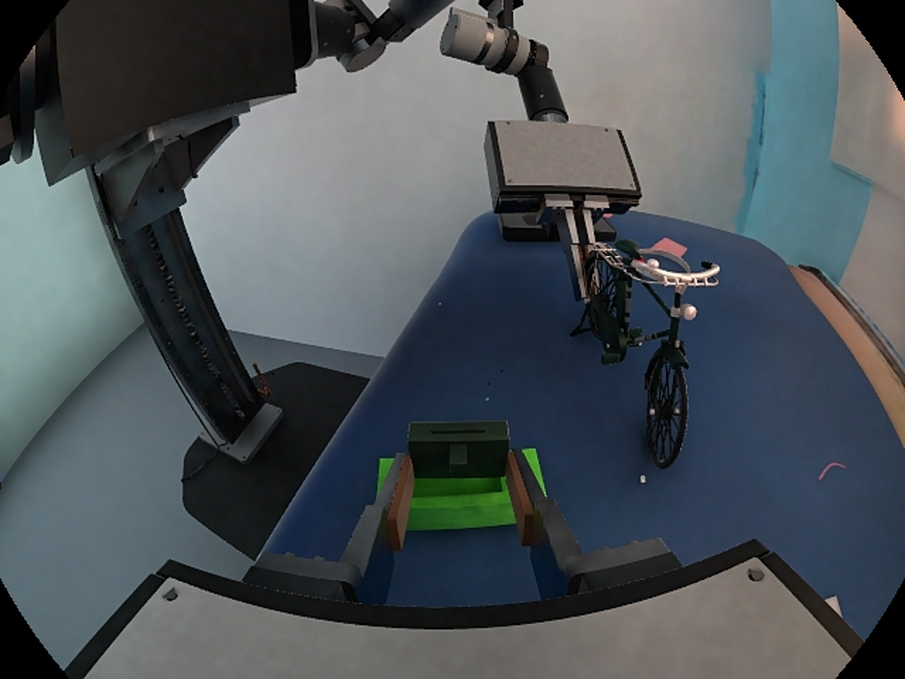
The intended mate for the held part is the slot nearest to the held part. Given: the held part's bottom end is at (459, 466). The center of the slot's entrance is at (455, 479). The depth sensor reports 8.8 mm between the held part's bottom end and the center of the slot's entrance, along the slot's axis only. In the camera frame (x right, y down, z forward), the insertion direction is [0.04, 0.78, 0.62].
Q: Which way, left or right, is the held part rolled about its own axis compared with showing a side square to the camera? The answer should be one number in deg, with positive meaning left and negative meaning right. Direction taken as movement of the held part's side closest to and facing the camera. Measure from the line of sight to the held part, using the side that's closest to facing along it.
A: 2.3
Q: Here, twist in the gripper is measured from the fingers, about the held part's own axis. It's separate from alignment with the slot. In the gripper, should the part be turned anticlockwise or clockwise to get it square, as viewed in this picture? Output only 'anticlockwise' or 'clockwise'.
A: anticlockwise
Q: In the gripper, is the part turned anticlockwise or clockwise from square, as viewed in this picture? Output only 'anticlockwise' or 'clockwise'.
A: clockwise
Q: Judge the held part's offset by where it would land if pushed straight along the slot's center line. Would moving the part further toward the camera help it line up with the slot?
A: Yes
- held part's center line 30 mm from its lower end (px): (458, 429)
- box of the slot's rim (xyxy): [407, 460, 505, 497]
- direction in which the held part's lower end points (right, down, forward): [0.04, 0.78, 0.62]
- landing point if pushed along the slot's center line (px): (460, 475)
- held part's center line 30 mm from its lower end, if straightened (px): (457, 429)
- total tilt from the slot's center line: 0.2°
